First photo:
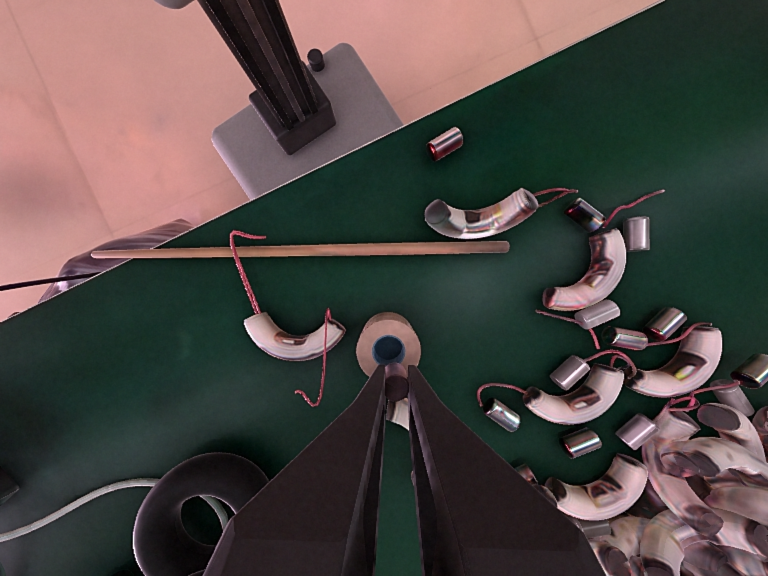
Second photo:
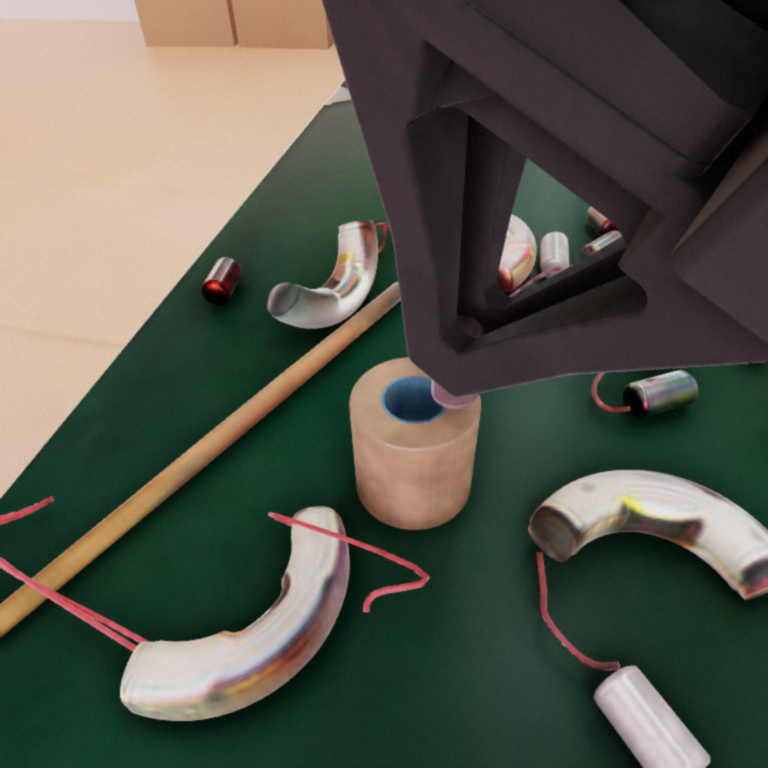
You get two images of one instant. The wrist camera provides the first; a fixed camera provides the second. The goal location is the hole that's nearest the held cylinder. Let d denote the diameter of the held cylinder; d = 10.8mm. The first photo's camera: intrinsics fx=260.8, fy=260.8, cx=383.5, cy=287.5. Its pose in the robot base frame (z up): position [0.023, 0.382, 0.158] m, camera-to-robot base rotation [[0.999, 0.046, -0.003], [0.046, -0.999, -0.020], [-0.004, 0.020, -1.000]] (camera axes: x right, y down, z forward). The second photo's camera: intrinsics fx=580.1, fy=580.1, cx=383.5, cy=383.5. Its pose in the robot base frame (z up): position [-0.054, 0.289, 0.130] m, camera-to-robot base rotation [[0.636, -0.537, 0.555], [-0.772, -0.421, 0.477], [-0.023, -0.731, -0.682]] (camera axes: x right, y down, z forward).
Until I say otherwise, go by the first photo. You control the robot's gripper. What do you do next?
Move the held cylinder 1.9 mm left and 9.4 mm towards the camera. Then guide it straight in.
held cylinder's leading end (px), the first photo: (394, 373)
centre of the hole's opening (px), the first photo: (388, 351)
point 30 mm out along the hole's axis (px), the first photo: (389, 372)
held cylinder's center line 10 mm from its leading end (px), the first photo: (395, 380)
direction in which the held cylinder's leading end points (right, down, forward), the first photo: [0.01, 0.01, 1.00]
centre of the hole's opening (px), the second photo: (414, 398)
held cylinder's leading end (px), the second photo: (454, 394)
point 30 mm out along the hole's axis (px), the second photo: (416, 294)
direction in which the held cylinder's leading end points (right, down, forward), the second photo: [0.04, 0.74, 0.67]
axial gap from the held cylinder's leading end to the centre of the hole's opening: 4.4 mm
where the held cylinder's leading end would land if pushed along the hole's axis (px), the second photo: (453, 408)
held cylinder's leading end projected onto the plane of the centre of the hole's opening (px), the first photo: (394, 370)
